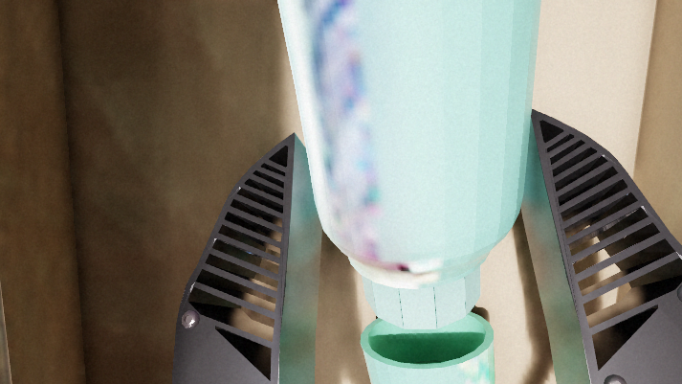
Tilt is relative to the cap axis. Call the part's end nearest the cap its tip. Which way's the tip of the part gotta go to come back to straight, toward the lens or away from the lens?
Toward
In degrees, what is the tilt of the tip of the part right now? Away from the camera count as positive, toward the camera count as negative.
+20°
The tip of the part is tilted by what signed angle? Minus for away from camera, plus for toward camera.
-20°
